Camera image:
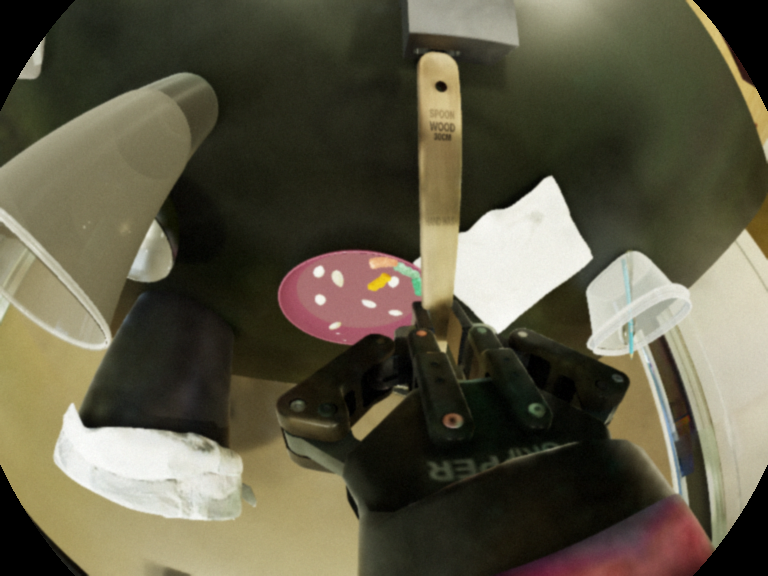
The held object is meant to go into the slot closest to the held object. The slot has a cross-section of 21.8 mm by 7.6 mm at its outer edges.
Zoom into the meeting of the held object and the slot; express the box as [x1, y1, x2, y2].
[350, 10, 540, 200]
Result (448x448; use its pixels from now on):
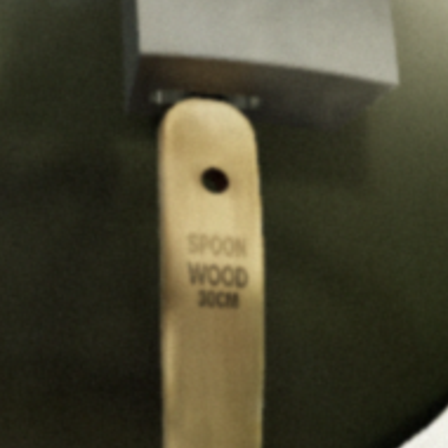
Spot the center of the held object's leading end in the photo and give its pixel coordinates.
(204, 103)
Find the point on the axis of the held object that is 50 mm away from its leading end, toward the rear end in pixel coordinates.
(213, 315)
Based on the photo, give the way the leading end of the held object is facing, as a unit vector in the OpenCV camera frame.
[-0.02, -0.94, -0.34]
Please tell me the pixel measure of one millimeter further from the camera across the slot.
1.6
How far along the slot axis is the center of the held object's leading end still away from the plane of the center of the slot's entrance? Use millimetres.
1 mm
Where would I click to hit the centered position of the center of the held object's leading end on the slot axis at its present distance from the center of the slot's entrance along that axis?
(205, 103)
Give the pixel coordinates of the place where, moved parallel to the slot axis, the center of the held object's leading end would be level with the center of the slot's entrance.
(204, 99)
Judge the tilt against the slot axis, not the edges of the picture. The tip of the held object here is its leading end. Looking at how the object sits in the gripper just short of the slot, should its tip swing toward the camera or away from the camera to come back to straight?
Its tip should swing 4.4° toward the camera.
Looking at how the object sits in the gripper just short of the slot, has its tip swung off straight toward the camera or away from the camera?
Its tip has swung 4.4° away from the camera.
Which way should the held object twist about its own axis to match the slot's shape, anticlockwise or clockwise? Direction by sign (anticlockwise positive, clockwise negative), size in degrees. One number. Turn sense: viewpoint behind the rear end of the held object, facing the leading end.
8.1
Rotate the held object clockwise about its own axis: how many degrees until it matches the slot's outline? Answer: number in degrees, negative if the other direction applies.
-8.1
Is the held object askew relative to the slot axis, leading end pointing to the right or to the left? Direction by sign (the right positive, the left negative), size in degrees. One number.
-0.9
